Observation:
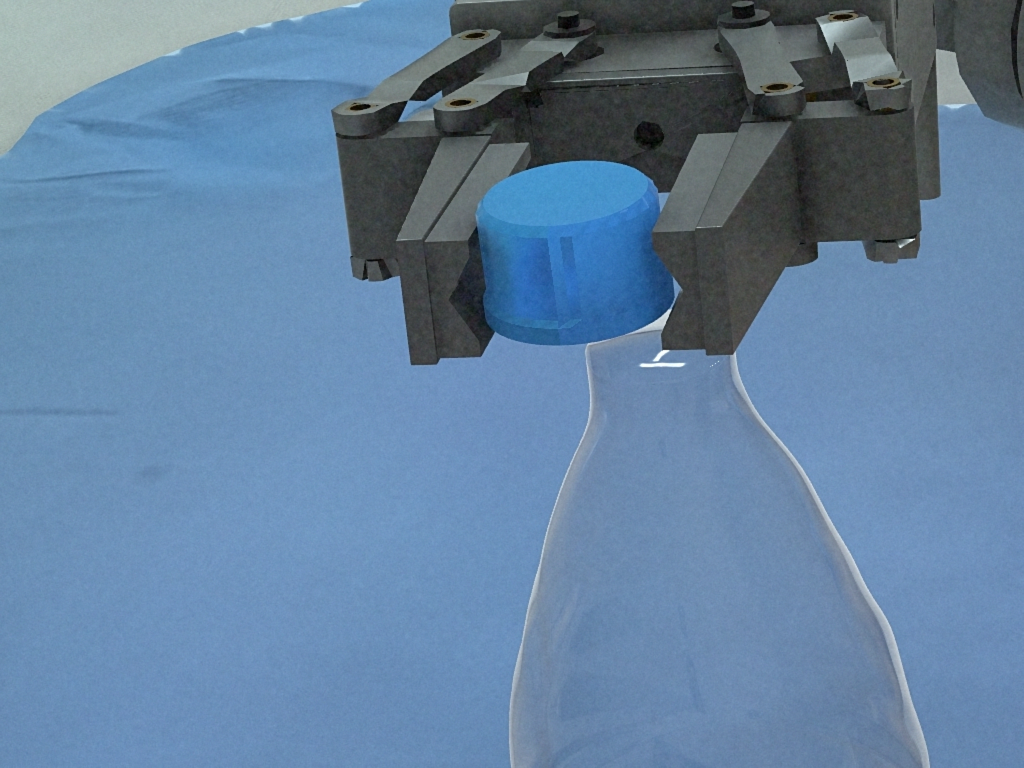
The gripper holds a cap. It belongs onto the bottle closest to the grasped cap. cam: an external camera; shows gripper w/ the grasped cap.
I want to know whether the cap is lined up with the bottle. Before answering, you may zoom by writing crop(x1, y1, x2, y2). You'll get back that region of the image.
crop(290, 80, 800, 590)
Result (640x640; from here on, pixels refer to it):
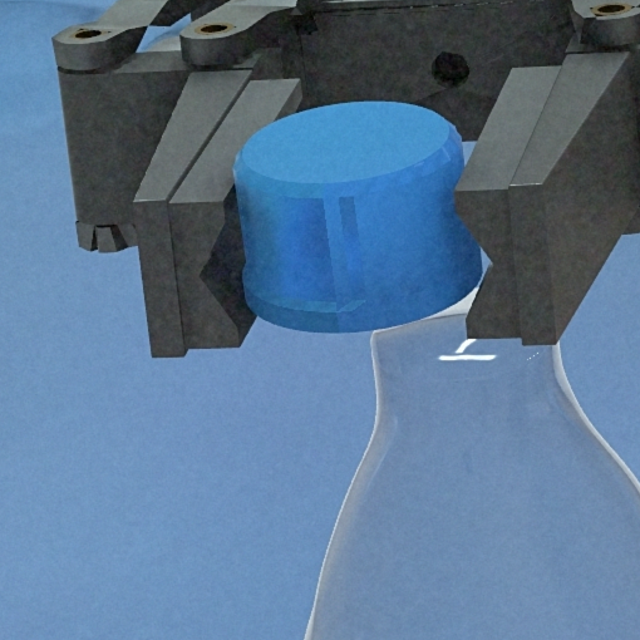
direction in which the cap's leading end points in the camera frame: [0.13, 0.90, 0.42]
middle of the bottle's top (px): [463, 331]
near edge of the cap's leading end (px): [369, 331]
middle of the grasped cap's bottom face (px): [363, 281]
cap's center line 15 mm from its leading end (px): [350, 181]

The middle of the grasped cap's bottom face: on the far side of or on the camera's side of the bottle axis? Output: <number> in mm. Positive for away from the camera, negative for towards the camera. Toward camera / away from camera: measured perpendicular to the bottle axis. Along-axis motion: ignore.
-3

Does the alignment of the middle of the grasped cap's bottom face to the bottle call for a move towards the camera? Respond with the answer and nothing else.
no
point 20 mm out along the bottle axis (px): [446, 202]

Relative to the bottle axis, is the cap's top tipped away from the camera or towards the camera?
away
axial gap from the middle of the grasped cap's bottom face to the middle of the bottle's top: 11 mm
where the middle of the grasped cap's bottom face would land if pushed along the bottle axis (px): [374, 353]
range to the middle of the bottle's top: 57.9 cm
